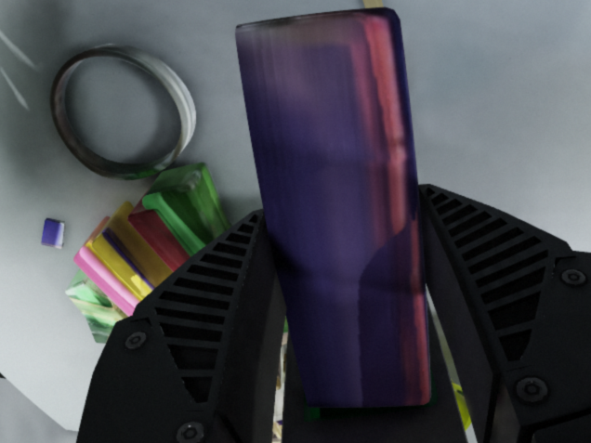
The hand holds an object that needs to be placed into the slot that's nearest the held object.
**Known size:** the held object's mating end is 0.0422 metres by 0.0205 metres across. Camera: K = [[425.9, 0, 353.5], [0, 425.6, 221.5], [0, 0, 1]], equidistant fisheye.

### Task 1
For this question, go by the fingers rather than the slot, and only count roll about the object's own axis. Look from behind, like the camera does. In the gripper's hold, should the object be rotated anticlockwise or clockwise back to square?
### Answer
It should be rotated anticlockwise by 6 degrees.
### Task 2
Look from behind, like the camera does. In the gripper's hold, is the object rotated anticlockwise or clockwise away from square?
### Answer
It's rotated clockwise by 6 degrees.
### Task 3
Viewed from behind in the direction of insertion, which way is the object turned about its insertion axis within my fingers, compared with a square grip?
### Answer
Clockwise
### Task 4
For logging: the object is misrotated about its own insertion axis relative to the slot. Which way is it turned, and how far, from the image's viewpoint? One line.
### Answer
clockwise 6 degrees
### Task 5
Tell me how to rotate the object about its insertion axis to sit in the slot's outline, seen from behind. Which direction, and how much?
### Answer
Counterclockwise, 6 degrees
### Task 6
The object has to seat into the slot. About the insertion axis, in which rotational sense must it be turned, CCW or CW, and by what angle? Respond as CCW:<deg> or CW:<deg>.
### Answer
CCW:6
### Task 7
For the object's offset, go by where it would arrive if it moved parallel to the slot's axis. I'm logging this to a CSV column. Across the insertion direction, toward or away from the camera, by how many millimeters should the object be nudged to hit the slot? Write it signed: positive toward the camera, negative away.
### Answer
-2
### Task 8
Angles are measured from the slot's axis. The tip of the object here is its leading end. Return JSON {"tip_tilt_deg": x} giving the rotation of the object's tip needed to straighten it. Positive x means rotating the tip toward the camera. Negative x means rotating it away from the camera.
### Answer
{"tip_tilt_deg": -5}
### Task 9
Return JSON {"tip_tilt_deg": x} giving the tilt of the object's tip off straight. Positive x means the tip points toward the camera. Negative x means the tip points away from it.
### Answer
{"tip_tilt_deg": 5}
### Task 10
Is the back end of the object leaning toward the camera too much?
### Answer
No
